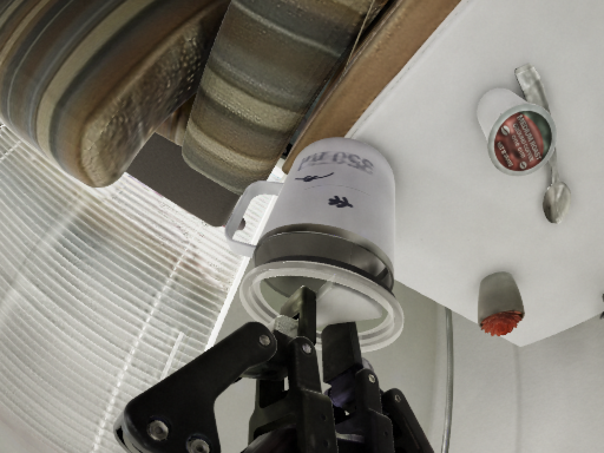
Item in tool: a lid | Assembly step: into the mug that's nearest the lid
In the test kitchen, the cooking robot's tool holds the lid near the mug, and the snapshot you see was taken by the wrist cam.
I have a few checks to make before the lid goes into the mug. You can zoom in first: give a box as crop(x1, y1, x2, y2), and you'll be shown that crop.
crop(160, 140, 470, 450)
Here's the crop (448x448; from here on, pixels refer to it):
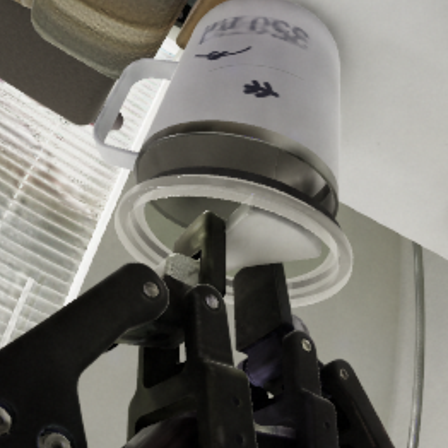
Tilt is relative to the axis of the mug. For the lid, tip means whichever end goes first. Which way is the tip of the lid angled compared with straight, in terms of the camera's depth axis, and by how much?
Away from the camera, 5°
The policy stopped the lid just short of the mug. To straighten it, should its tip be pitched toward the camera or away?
Its tip should be pitched toward the camera.
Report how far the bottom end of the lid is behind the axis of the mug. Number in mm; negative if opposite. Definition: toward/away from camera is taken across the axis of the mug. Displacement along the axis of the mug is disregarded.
-5.4
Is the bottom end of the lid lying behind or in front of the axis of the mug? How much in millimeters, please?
5.4 mm in front
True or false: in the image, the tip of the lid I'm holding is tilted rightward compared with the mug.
True
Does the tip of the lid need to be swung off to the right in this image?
No.
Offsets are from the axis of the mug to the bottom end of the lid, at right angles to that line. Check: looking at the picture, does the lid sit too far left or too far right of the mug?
Too far right
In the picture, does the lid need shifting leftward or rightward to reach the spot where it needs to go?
It needs shifting leftward.
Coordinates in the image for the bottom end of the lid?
(234, 237)
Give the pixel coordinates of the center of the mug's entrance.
(232, 201)
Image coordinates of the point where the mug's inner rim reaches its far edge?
(224, 241)
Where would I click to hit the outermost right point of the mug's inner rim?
(329, 222)
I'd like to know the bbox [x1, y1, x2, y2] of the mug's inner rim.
[136, 135, 334, 245]
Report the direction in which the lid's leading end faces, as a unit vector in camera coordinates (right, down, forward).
[0.27, -0.67, 0.69]
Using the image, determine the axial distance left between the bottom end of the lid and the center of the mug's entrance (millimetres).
18.6
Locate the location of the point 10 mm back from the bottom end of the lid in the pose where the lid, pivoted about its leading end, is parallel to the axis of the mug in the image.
(228, 261)
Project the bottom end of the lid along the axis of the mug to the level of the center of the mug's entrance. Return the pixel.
(243, 197)
